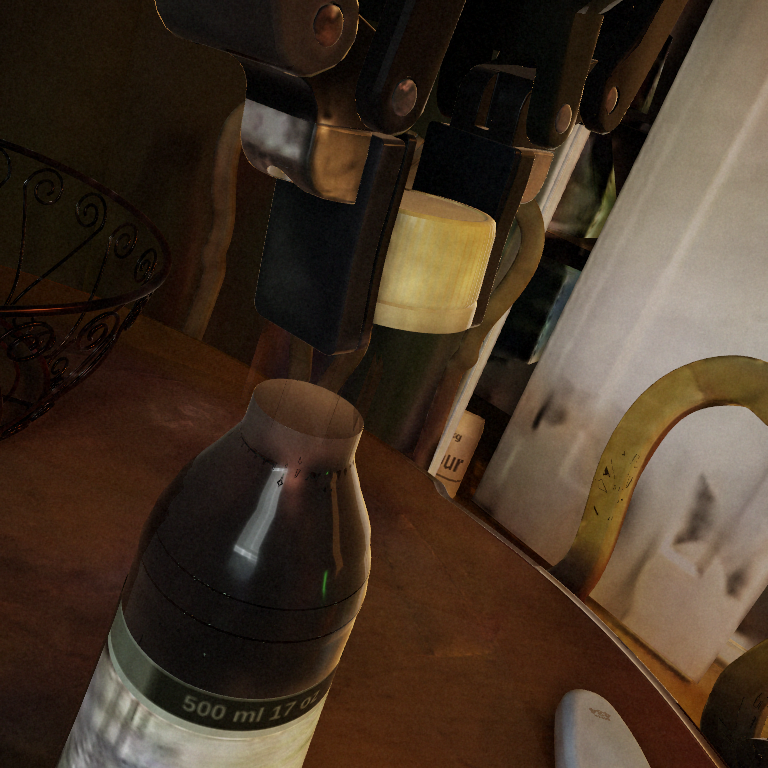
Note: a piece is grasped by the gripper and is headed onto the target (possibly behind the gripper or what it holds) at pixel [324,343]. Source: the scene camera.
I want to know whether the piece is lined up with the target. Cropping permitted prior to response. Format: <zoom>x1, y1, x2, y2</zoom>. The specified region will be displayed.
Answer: <zoom>130, 180, 520, 570</zoom>
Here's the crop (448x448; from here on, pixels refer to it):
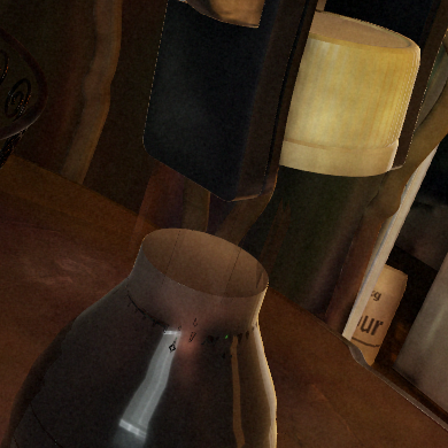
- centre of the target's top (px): (223, 187)
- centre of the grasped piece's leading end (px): (297, 140)
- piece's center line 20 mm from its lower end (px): (324, 23)
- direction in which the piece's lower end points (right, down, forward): [-0.22, 0.91, 0.36]
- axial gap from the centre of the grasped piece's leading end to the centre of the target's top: 15 mm
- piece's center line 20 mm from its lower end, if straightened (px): (339, 28)
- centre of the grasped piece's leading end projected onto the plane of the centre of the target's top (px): (267, 218)

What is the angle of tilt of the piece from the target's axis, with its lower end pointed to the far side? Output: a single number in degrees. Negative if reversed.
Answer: -2

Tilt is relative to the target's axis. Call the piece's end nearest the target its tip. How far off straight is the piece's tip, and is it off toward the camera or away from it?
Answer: 2°, toward the camera

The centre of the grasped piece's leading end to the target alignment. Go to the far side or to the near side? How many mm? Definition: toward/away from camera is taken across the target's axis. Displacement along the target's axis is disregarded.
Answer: far side, 7 mm

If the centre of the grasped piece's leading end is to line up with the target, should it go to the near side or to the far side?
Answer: far side

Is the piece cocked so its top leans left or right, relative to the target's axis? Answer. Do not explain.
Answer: left

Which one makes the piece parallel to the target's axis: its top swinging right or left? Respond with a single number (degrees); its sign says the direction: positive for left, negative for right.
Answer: -7
